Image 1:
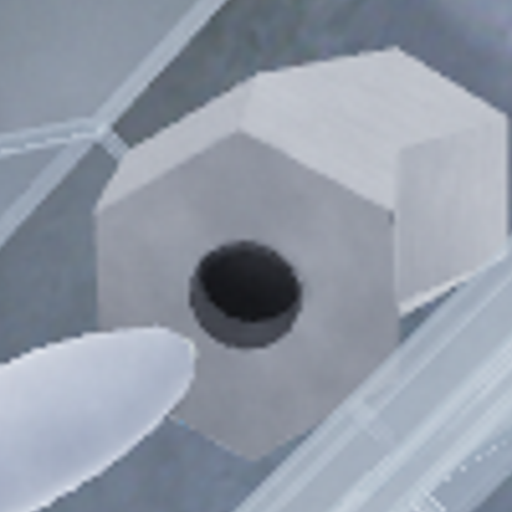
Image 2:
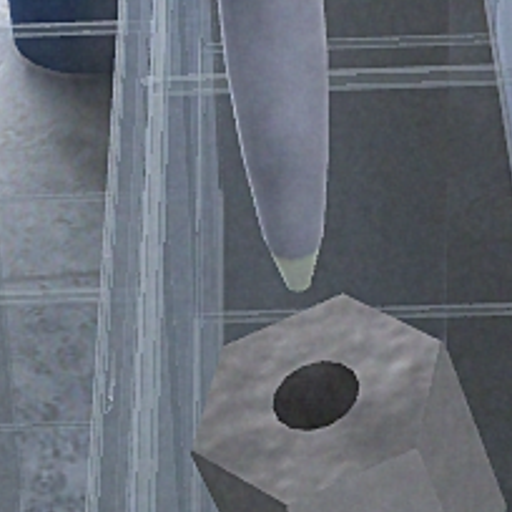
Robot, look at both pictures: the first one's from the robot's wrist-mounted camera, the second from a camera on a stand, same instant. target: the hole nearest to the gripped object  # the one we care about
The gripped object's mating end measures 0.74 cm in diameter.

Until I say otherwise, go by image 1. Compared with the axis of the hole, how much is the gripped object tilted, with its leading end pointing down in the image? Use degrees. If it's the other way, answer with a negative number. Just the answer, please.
4

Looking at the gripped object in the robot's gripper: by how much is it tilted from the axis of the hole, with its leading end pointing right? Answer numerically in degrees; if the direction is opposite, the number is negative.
13

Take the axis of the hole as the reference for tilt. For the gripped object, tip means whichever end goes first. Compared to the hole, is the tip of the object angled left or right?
Right.

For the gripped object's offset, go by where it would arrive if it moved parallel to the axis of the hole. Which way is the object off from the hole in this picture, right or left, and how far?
Left, 5 mm

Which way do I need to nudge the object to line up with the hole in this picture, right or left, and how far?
Right, 5 mm
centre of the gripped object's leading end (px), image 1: (181, 351)
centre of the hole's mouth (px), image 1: (245, 295)
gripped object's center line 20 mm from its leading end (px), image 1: (105, 391)
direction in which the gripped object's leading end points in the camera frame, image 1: [0.41, -0.02, 0.91]
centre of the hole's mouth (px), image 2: (315, 395)
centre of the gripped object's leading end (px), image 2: (298, 284)
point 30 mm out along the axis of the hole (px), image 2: (235, 211)
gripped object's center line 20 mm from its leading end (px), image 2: (284, 137)
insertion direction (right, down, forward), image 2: [0.32, 0.68, 0.66]
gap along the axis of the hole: 13 mm
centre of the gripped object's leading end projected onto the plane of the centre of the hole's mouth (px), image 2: (331, 360)
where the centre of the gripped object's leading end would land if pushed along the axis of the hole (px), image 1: (192, 316)
